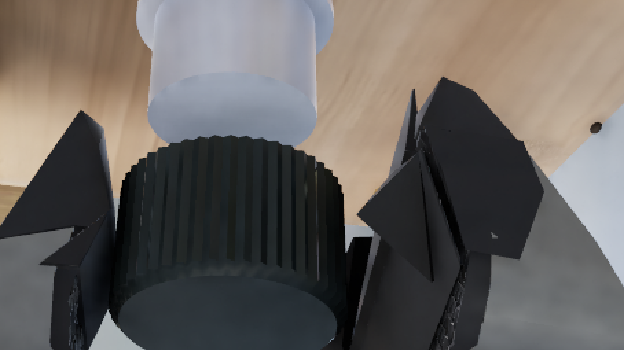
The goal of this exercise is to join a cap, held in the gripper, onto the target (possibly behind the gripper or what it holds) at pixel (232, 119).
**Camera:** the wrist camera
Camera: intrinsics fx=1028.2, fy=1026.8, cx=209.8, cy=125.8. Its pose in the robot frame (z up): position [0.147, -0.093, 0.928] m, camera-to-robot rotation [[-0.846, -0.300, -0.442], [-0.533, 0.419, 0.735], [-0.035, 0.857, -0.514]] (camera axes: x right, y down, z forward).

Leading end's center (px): (231, 198)
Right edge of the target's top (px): (317, 121)
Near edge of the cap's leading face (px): (233, 134)
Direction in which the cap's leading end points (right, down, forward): [0.04, -0.81, 0.58]
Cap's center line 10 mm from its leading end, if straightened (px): (229, 263)
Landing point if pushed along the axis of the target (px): (234, 101)
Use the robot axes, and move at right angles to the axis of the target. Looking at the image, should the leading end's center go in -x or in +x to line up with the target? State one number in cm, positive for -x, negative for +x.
0.25
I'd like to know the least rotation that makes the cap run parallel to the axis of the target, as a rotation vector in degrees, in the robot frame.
[-4, -3, 0]
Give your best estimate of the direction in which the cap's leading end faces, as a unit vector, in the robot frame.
[-0.05, 0.06, -1.00]
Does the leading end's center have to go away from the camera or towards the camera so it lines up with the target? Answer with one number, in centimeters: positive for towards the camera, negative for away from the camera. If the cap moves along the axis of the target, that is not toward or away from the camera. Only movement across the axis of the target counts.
-0.51
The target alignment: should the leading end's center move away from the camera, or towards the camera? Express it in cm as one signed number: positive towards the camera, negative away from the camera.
-0.51
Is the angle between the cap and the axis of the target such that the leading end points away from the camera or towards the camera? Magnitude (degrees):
4.5 degrees away
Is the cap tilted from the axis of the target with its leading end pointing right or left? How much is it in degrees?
0.3 degrees right
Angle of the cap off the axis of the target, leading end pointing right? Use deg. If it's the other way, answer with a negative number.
0.3
